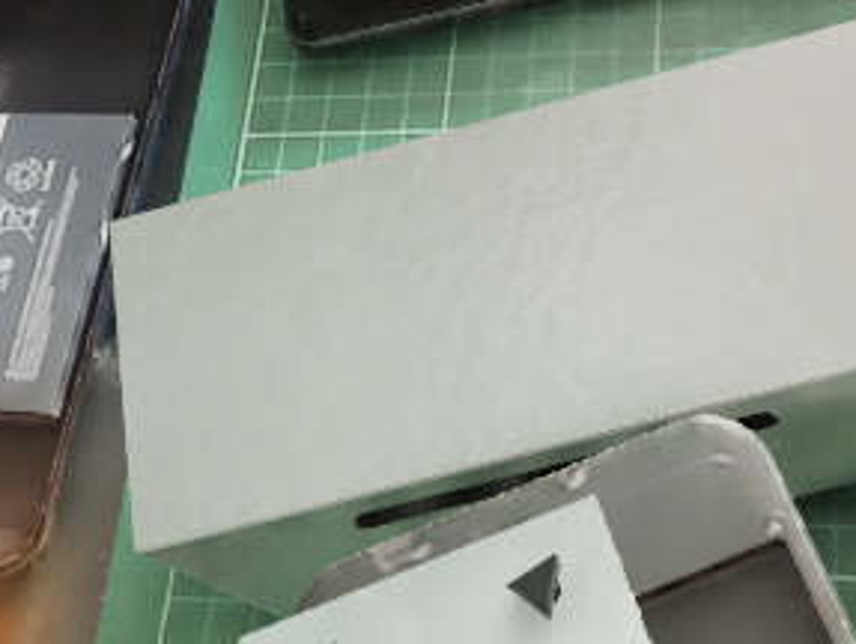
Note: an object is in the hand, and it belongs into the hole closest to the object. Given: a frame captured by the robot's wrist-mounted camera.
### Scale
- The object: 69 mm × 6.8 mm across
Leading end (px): (510, 489)
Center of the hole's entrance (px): (563, 471)
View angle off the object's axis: 69°
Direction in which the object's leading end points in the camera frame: [-0.34, -0.81, 0.49]
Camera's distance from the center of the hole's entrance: 22.3 cm
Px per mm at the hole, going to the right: 6.1
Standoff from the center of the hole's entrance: 10.6 mm
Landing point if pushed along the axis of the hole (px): (495, 417)

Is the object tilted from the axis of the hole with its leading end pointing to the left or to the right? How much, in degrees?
Left, 8°

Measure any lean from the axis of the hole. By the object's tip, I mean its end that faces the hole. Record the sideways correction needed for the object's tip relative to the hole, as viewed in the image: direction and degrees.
Right, 8°

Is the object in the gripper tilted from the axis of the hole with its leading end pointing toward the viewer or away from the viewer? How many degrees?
Away, 5°

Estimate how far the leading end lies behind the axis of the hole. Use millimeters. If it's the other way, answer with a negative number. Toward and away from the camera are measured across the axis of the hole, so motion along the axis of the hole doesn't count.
-33.5

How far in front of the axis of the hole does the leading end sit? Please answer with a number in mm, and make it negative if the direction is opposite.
33.5
